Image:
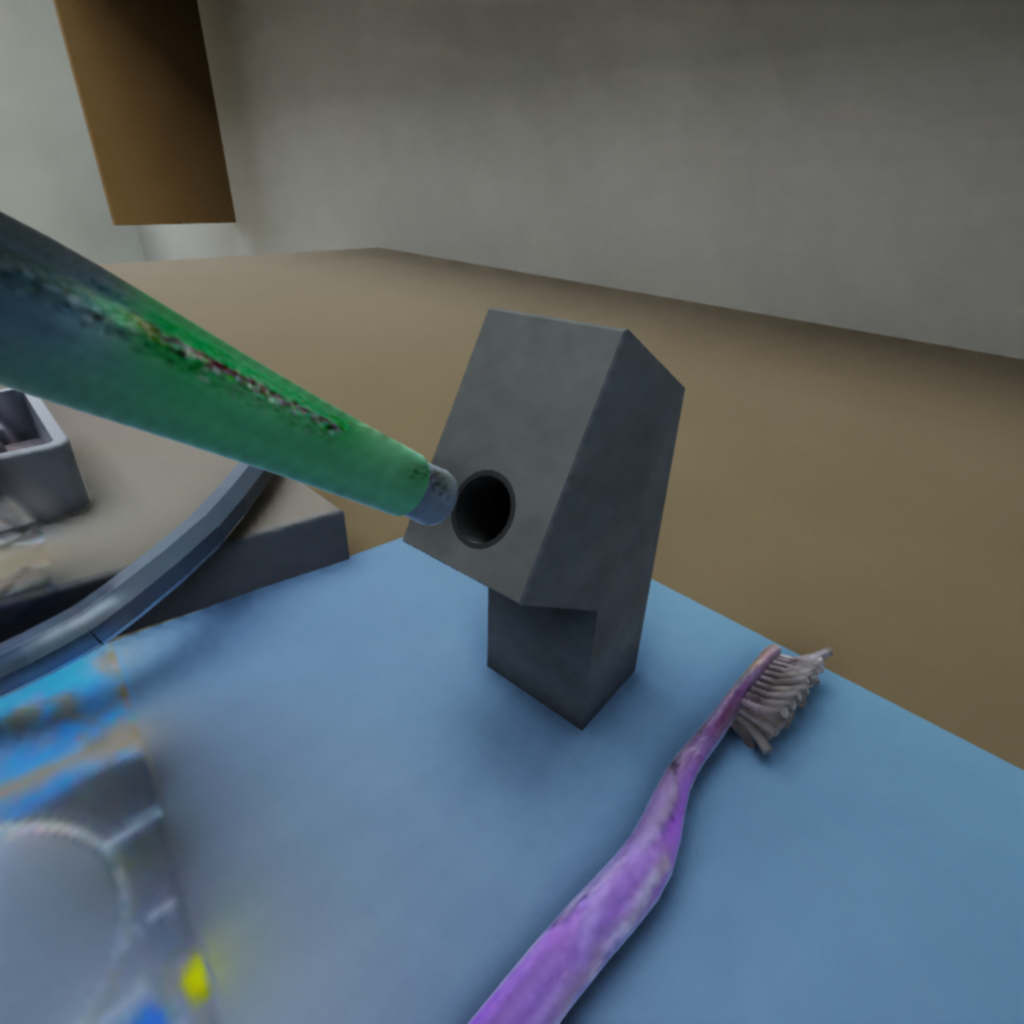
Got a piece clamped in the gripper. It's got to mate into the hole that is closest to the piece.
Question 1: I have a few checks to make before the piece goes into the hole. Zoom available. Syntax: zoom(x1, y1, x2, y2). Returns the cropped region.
zoom(150, 330, 550, 730)
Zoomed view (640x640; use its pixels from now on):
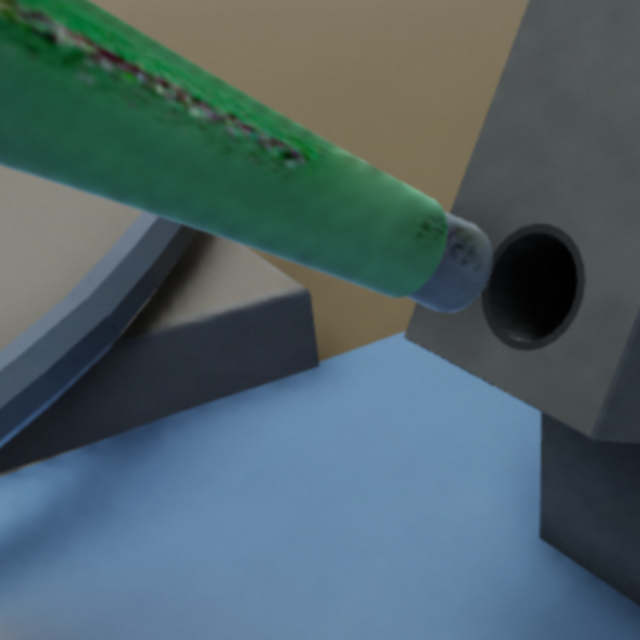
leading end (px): [465, 272]
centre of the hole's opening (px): [531, 286]
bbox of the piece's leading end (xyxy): [433, 229, 500, 316]
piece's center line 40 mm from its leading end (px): [86, 103]
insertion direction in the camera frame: [0.56, 0.17, 0.81]
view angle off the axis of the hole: 39°
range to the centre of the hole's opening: 10.9 cm
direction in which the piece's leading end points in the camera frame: [0.60, 0.29, 0.74]
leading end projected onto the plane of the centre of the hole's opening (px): [531, 291]

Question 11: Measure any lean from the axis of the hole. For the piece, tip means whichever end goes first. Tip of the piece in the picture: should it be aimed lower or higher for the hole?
higher

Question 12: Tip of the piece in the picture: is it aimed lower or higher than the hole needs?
lower

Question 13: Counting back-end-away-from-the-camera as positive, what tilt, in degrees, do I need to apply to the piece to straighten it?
-6 degrees

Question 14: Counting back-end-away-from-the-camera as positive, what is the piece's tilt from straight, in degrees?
6 degrees
